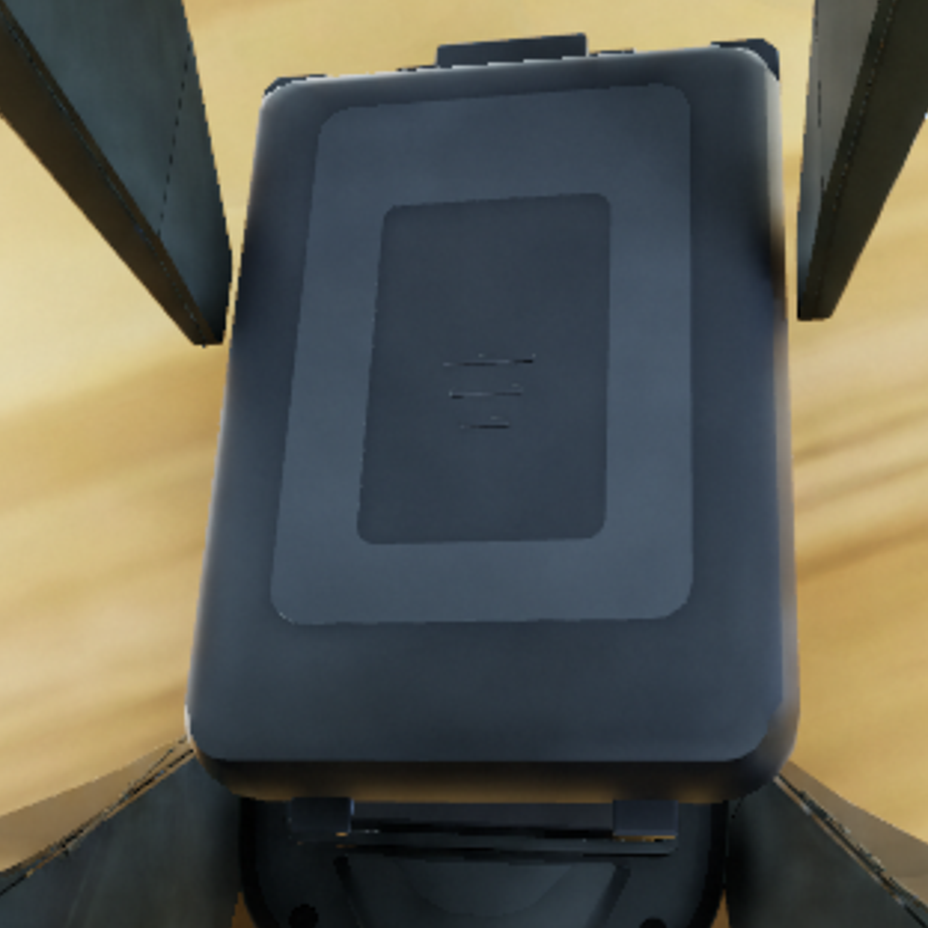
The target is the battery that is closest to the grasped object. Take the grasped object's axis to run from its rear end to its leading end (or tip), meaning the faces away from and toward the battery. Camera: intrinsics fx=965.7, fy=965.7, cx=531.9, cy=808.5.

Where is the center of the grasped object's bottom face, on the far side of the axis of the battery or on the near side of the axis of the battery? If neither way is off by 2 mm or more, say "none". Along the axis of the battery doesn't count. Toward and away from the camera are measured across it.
none
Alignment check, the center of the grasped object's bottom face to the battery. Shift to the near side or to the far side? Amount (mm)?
0.2 mm to the far side
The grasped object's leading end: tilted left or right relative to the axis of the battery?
right
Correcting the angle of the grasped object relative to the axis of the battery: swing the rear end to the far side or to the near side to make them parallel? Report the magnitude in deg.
1 degree to the near side
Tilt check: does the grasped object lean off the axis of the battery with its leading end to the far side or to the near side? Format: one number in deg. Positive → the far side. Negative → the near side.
-1
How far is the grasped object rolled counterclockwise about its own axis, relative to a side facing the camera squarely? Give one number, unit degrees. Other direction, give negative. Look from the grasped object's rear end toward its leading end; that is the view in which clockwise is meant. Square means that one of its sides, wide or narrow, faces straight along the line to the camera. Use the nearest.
-14
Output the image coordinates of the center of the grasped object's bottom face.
[500, 419]
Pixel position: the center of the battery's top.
[495, 582]
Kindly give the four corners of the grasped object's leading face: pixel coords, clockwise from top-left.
[269, 99], [779, 58], [804, 840], [179, 833]
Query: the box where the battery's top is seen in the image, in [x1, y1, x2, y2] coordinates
[300, 352, 668, 837]
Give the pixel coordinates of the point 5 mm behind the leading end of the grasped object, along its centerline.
[493, 387]
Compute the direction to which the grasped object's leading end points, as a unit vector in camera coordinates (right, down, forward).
[0.11, 0.24, 0.97]
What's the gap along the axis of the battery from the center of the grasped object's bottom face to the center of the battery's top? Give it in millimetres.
39.4 mm
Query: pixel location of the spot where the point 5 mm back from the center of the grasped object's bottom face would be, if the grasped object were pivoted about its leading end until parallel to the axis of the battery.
[500, 388]
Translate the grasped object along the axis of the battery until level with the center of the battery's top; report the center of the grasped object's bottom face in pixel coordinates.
[498, 584]
